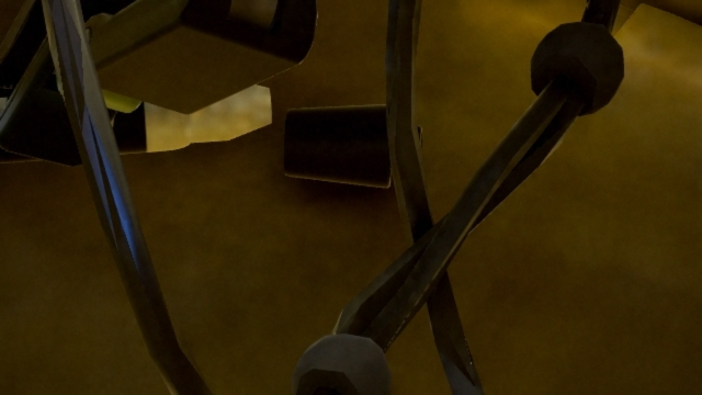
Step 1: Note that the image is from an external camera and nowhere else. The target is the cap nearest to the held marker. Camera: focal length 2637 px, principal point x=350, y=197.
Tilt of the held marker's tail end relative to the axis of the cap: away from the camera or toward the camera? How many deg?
8° toward

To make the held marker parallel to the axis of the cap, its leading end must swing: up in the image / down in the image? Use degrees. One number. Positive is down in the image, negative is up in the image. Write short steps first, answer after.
Leading end at x=270, y=105
30 mm back along its center line: x=137, y=114
If it were straight, that would be at x=138, y=100
The difference has a component of 13.9 px down in the image
At about 4.42 px/mm, that's 13.9 / 4.42 = 3.1 mm
Its tail end leans asin(3.1 / 30) = 6° that way, so its leading end points up in the image
So: 6

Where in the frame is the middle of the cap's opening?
x=287, y=142

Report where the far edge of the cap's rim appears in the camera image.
x=290, y=142

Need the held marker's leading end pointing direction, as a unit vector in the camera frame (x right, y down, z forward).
[0.99, -0.07, 0.09]

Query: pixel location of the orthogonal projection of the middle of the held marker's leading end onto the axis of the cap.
x=269, y=141
